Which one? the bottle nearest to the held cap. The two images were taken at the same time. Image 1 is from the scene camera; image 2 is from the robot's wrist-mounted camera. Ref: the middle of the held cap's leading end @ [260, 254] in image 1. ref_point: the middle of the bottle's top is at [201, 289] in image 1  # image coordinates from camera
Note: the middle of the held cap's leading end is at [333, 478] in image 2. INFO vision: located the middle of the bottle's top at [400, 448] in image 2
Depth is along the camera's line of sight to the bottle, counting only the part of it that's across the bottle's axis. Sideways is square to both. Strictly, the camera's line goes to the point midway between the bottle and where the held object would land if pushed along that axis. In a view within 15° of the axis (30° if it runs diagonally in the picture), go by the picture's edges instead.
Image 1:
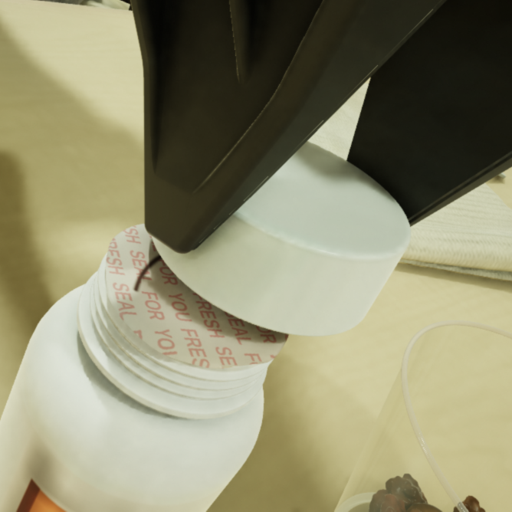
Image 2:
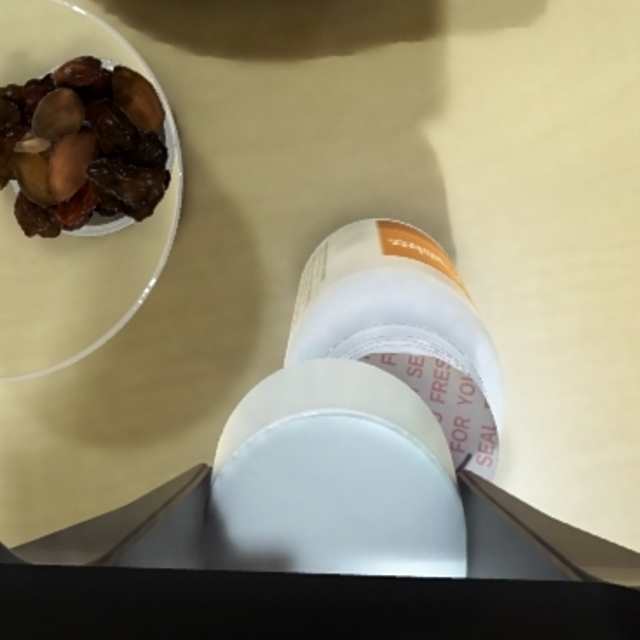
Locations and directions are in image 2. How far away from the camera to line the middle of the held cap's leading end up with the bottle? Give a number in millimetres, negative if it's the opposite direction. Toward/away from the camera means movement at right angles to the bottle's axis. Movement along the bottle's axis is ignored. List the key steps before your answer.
Image 2: leading end at [333, 478], bottle at [400, 448]
Image 1: leading end at [260, 254], bottle at [201, 289]
Let g be the gap along the axis, d the offset away from image 2's camera, and s the offset to the right in image 2
s ≈ -12.9 mm
In image 2 it looks 3.4 mm out along the axis: 0.44 g + 0.89 d + 0.08 s = 3.4
In image 1 it looks 11.3 mm out along the axis: 0.79 g + 0.39 d - 0.47 s = 11.3
Solving: g = 5.5 mm, d = 2.3 mm
=> -2.3
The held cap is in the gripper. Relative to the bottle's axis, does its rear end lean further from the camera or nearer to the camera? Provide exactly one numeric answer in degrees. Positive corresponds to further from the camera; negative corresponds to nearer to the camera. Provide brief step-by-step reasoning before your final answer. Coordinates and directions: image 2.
If it were straight, the held cap would be seen about 28° from end-on
It's seen about 33° from end-on
Its rear end leans 33 - 28 = 5° further from the camera, so its leading end points nearer to the camera
=> 5
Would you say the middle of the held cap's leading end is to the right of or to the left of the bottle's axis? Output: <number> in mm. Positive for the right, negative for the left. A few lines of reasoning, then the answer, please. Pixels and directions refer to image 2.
Leading end at [333, 478], bottle at [400, 448]
Gap along the axis ≈ 5.5 mm
Pushed straight on, it lands at [333, 462]
Its miss has a component of 67.2 px to the left
Scale that way ≈ 5.21 px/mm
Offset = 67.2 / 5.21 = 12.9 mm
=> -12.9
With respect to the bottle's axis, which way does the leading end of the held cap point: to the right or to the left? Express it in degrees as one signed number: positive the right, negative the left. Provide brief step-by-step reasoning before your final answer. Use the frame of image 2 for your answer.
Leading end at [333, 478]
10 mm back along its center line: [333, 517]
If it were straight, that would be at [332, 511]
The difference has a component of 1.2 px to the right
At about 5.82 px/mm, that's 1.2 / 5.82 = 0.2 mm
Its rear end leans asin(0.2 / 10) = 1° that way, so its leading end points to the left
=> -1
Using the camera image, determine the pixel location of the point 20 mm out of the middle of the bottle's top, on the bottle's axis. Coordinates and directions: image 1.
[249, 204]
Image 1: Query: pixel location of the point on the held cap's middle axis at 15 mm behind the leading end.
[292, 188]
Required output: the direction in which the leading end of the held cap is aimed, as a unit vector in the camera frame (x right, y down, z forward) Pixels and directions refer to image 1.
[-0.31, 0.80, 0.52]
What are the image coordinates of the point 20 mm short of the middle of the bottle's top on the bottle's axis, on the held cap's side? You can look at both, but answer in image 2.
[409, 512]
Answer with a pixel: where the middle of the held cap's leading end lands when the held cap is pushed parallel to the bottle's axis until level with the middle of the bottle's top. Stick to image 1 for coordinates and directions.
[247, 274]
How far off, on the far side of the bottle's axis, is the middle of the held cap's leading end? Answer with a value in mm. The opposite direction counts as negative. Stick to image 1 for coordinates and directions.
11.6
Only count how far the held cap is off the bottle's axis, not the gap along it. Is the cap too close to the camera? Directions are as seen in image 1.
No.
